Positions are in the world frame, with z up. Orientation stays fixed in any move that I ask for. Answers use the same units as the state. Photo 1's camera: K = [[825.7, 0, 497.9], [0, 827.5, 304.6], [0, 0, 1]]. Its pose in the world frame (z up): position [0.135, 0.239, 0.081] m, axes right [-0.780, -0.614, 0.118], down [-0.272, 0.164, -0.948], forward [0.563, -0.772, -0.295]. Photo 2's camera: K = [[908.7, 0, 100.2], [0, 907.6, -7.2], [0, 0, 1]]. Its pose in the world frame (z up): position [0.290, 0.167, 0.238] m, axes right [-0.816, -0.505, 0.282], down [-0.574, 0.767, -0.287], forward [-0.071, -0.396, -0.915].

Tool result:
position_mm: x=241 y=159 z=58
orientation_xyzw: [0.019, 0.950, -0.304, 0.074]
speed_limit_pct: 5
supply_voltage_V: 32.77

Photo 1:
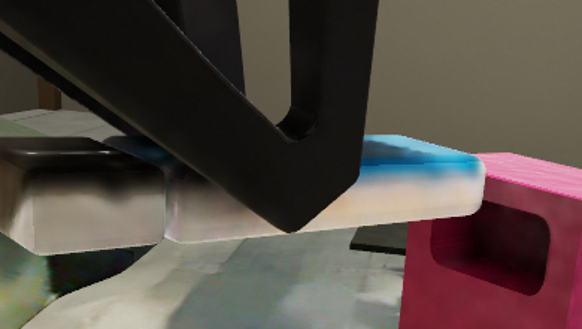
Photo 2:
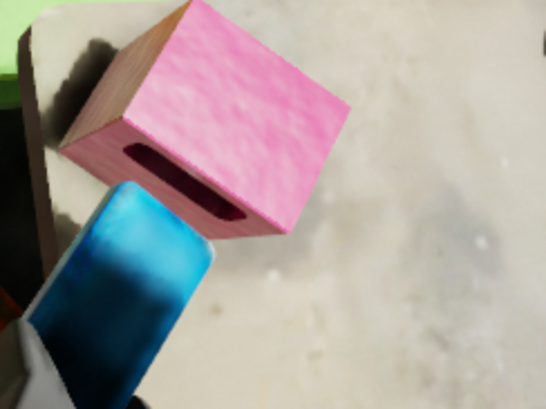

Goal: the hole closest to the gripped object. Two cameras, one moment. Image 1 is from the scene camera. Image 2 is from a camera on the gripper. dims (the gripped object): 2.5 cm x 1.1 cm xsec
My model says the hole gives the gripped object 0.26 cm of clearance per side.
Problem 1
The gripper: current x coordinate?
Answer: 241
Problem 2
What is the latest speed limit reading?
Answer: 5%
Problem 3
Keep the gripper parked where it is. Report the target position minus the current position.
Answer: x=0 y=0 z=0
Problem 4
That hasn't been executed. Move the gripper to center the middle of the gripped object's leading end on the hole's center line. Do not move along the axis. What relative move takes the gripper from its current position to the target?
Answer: x=-4 y=0 z=-14
